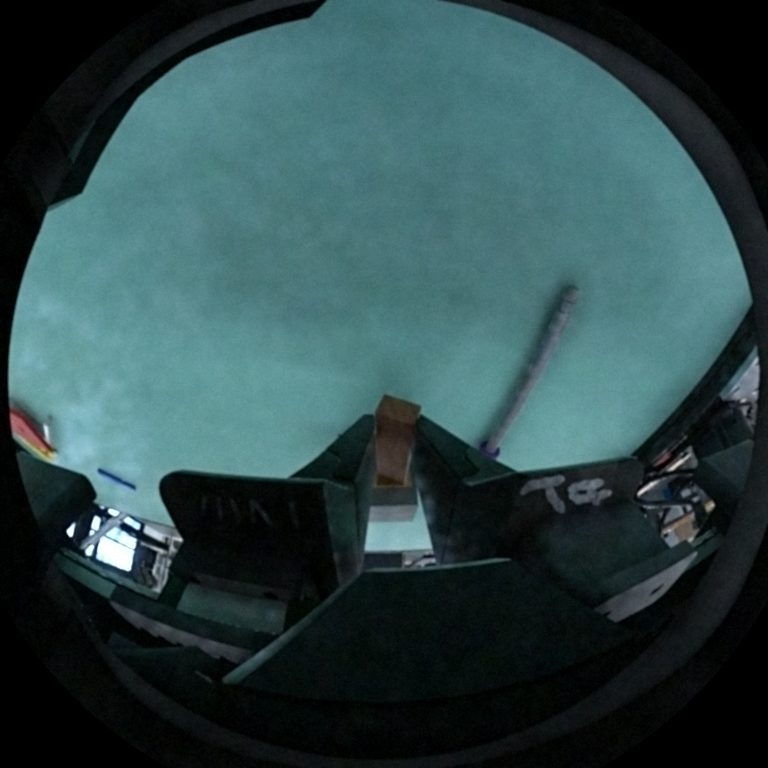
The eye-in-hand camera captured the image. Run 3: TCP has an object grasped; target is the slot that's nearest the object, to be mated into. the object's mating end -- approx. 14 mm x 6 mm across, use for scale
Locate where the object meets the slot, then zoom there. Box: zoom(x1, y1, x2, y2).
zoom(360, 390, 460, 490)
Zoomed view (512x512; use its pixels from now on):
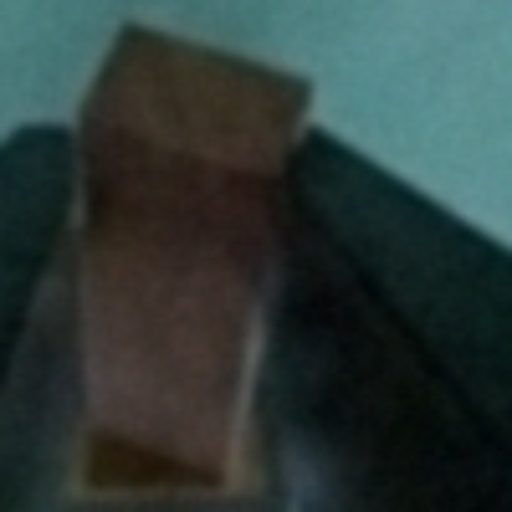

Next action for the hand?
Turn the object 23 degrees anticlockwise, as seen from its rear end. Then push it straight in.

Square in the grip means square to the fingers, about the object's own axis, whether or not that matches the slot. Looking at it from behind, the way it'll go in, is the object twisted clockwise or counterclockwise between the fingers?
clockwise
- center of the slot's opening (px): (161, 452)
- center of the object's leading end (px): (163, 437)
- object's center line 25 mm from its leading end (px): (176, 309)
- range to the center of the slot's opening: 15.3 cm
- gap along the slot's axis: 4.3 mm
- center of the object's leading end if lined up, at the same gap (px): (163, 434)
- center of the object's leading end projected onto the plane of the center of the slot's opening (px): (161, 456)
